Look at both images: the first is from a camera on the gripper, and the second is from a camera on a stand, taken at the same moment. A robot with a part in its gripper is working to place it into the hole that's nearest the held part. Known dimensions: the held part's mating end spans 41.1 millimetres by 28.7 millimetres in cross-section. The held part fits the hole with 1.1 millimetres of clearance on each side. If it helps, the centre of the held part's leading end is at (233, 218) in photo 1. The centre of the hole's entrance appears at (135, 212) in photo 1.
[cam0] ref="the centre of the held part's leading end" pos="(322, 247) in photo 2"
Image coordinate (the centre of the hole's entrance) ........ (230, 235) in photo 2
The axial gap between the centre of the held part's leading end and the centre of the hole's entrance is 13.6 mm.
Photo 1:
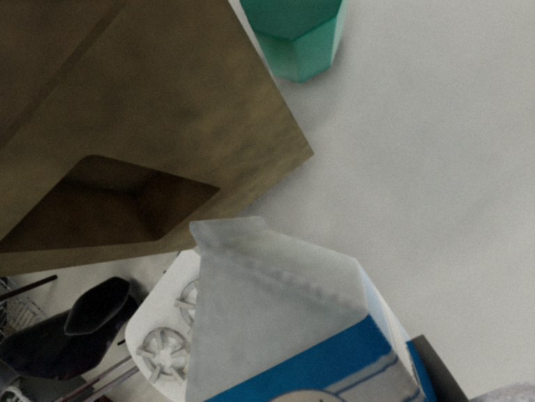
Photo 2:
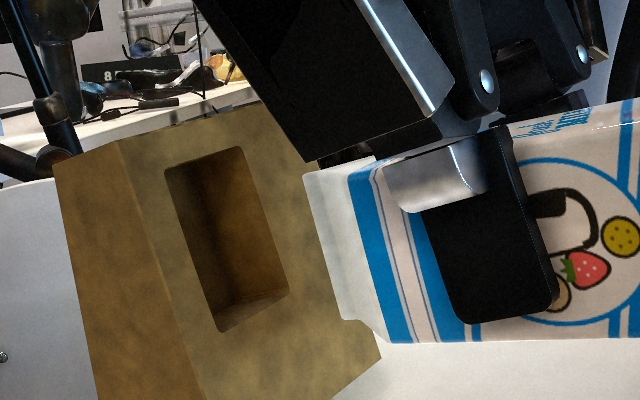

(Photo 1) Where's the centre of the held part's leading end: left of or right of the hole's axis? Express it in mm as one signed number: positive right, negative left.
+20.8

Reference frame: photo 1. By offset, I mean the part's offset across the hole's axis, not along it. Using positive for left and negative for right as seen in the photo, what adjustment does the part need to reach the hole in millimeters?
+20.8 mm

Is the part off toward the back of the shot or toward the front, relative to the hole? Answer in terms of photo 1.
Toward the back

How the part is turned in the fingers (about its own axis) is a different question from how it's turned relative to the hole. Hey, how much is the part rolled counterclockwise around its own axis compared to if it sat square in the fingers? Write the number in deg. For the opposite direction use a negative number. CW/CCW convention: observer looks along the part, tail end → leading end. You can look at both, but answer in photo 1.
+1

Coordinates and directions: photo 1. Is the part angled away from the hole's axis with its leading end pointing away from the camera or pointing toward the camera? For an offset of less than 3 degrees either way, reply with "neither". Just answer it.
Toward

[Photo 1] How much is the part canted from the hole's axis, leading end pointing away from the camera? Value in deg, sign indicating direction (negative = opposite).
-4

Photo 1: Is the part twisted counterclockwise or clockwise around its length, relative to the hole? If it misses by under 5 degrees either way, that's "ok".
ok

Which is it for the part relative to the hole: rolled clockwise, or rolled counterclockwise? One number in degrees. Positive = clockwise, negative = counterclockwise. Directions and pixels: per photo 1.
-1
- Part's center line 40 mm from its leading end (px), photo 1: (318, 359)
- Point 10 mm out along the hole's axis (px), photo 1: (152, 246)
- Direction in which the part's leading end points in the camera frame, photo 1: [-0.53, -0.83, 0.19]
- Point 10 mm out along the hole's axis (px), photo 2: (258, 228)
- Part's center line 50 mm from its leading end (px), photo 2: (489, 227)
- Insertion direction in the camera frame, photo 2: [-0.77, 0.20, 0.61]
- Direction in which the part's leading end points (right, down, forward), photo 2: [-0.77, 0.13, 0.63]
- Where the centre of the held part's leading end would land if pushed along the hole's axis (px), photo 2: (284, 256)
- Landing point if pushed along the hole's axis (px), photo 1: (209, 178)

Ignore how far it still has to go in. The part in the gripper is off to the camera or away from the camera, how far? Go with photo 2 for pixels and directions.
Away from the camera, 18.9 mm.
